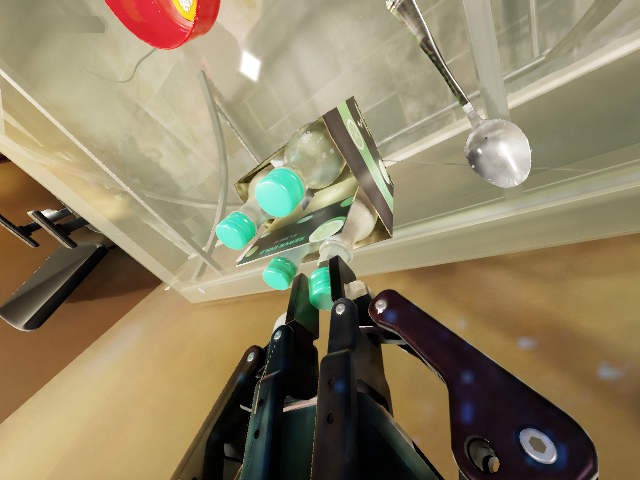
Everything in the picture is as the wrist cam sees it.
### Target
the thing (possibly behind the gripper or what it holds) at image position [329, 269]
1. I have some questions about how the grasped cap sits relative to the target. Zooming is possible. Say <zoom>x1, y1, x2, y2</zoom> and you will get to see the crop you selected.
<zoom>280, 240, 380, 340</zoom>
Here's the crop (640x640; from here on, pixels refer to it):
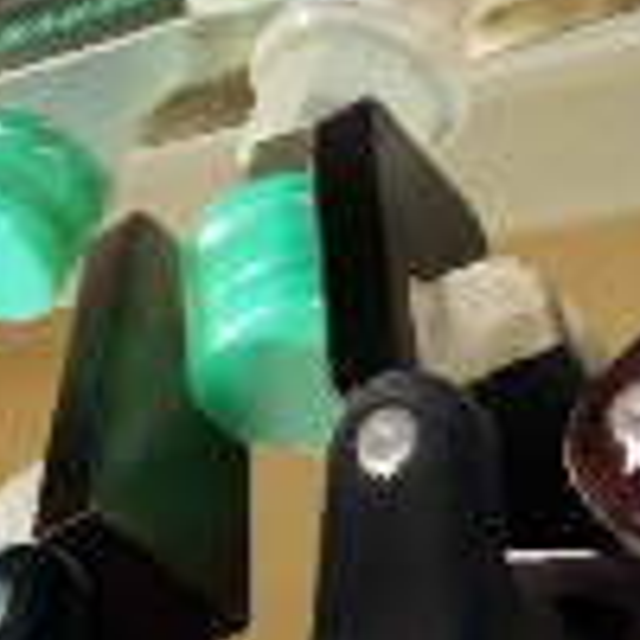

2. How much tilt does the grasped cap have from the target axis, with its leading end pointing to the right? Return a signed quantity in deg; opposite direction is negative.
-22.0

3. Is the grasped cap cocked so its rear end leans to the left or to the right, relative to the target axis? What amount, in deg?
22.0° right
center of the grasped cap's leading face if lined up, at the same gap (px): [299, 234]
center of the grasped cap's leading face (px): [299, 249]
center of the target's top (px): [318, 187]
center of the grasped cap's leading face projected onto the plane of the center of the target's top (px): [317, 202]
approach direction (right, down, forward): [0.32, -0.62, 0.71]
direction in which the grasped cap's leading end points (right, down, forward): [-0.07, -0.64, 0.76]
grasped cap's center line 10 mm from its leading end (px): [308, 326]

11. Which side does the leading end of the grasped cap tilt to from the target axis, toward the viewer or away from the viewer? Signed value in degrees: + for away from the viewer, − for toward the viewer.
6.2
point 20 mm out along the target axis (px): [260, 332]

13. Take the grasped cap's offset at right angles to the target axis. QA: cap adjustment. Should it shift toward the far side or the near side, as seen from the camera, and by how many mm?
Near side, 2.5 mm
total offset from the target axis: 2.6 mm
